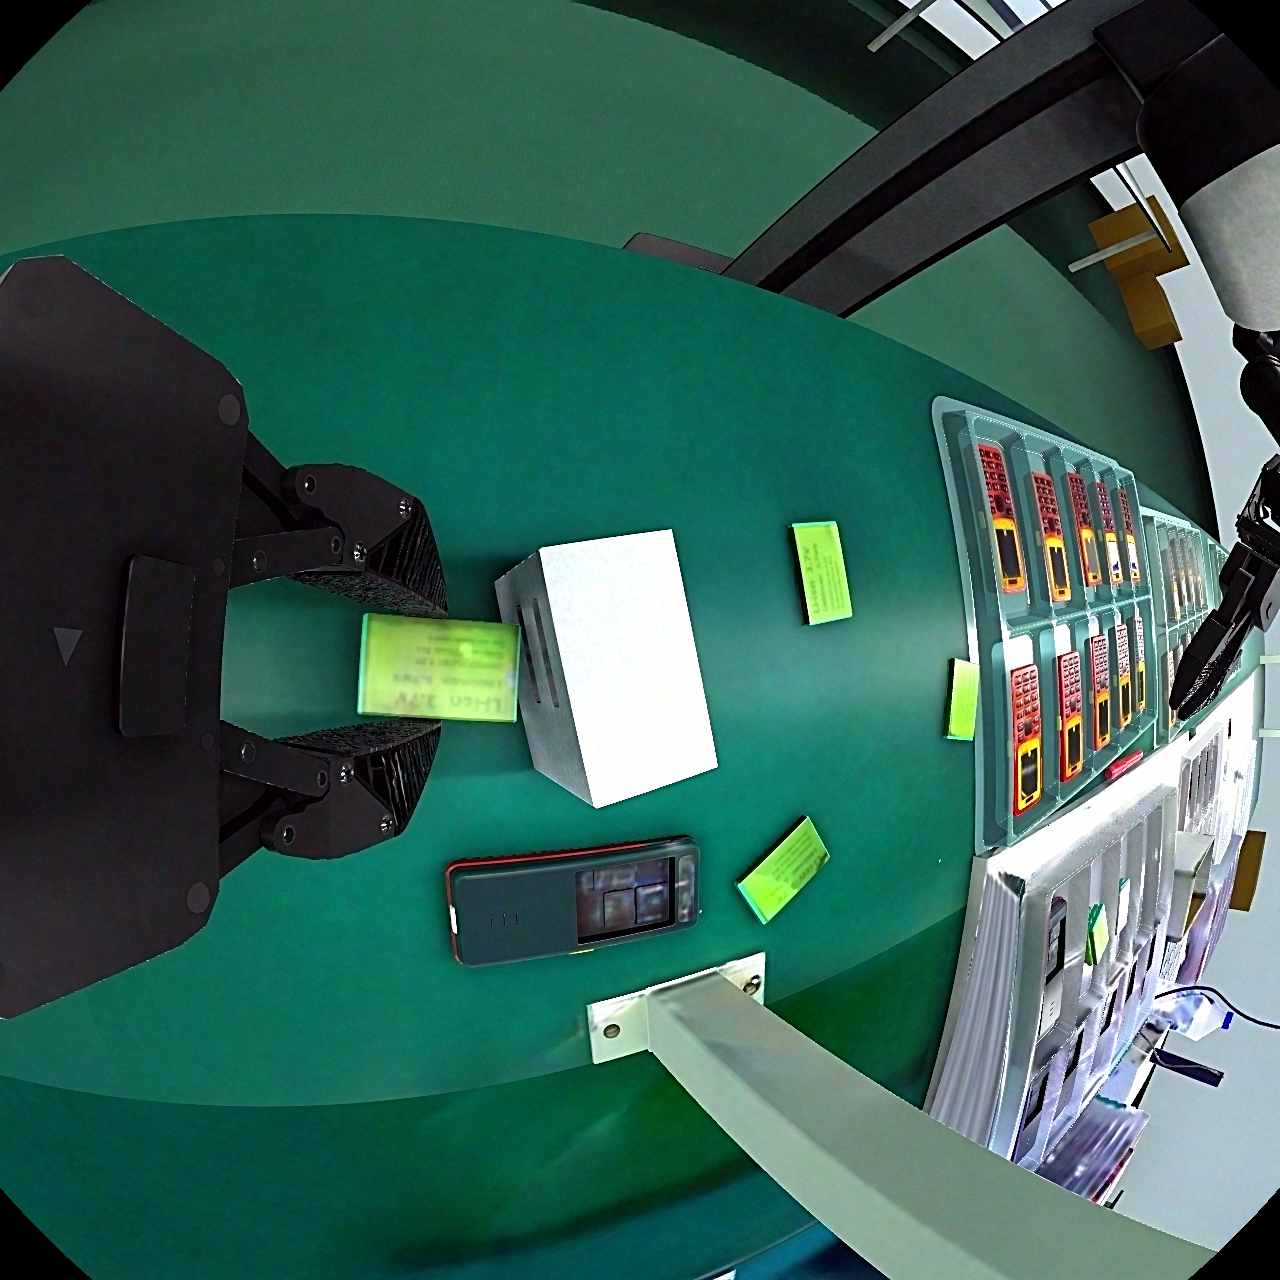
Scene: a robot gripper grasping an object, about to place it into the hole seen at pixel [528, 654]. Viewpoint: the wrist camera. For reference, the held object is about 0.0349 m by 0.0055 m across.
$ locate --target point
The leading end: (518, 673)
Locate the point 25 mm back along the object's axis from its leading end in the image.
(447, 669)
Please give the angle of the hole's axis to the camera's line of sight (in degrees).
76
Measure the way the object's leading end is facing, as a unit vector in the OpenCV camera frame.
[0.94, 0.07, 0.33]
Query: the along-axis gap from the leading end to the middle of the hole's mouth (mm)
7
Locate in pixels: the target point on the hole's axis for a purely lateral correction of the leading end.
(510, 658)
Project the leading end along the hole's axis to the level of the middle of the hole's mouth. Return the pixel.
(536, 669)
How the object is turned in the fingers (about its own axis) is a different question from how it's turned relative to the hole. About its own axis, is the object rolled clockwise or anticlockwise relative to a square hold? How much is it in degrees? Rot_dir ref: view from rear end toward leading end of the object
1° anticlockwise
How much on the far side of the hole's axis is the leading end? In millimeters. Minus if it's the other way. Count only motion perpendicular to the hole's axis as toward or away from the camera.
-7
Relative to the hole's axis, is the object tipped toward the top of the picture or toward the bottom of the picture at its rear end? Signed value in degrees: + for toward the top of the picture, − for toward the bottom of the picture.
16
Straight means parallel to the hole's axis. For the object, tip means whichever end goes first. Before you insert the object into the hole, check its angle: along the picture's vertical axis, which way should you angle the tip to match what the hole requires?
Up
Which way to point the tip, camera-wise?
Away from the camera.
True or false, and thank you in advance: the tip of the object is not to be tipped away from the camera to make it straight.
False
